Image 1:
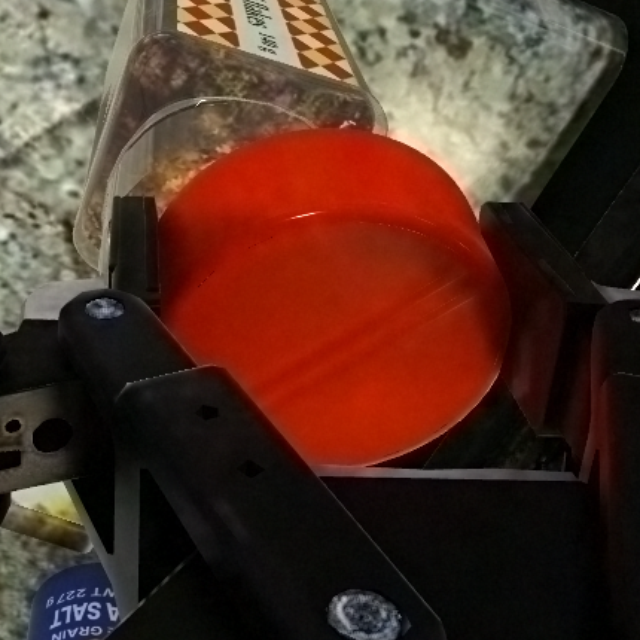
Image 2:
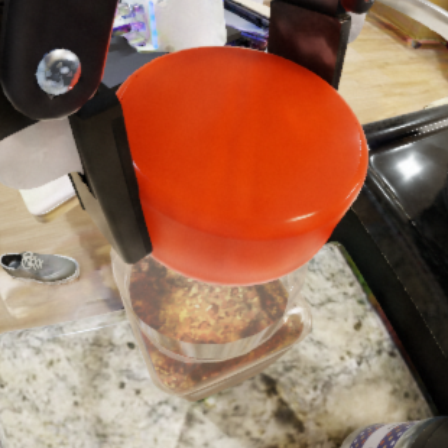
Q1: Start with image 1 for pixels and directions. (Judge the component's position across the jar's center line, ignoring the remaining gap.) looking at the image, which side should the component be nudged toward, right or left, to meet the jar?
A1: left
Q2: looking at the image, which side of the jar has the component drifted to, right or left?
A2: right
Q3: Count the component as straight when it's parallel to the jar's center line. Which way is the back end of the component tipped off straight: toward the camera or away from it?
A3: The back end is tipped away from the camera.
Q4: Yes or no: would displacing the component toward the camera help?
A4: No
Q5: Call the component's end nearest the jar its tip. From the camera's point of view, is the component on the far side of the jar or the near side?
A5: The near side
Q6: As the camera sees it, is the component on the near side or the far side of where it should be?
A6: the near side
